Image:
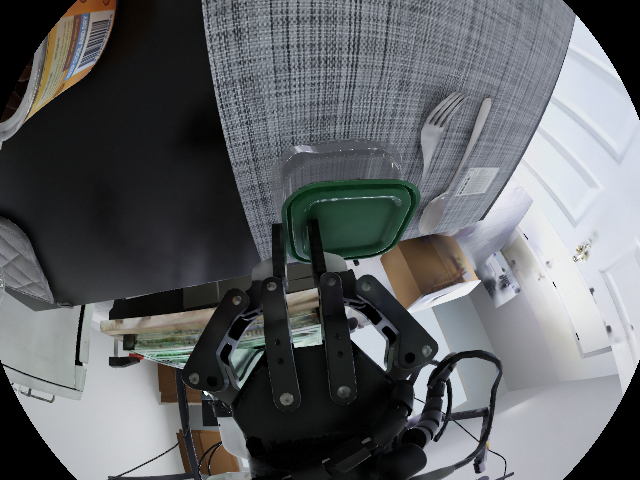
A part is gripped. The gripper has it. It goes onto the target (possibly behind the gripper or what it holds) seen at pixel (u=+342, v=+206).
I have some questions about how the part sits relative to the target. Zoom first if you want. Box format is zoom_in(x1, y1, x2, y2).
zoom_in(210, 140, 410, 340)
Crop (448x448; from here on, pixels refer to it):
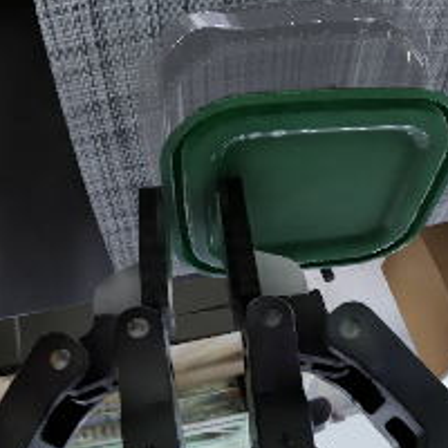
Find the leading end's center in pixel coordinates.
[310, 188]
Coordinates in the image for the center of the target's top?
[297, 148]
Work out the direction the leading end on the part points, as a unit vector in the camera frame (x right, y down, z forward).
[-0.13, -0.83, 0.55]
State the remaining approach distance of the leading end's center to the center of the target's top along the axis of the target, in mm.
12 mm
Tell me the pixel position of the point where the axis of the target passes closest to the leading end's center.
[309, 175]
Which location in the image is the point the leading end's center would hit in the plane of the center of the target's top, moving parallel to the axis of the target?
[299, 161]
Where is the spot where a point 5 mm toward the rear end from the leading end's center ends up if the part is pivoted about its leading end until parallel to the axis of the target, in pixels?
[315, 200]
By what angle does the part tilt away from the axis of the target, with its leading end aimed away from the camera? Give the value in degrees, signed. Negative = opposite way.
0
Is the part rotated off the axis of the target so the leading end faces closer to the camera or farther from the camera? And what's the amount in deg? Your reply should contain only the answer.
0 degrees
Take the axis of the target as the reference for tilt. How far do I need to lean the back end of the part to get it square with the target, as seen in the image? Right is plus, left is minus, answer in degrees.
7°
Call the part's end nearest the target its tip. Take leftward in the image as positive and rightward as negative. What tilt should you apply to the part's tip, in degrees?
7°
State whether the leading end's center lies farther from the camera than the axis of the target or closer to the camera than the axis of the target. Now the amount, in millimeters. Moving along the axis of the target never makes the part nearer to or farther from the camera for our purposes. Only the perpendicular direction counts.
farther, 7 mm
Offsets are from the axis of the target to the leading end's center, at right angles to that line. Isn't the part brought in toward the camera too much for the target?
No
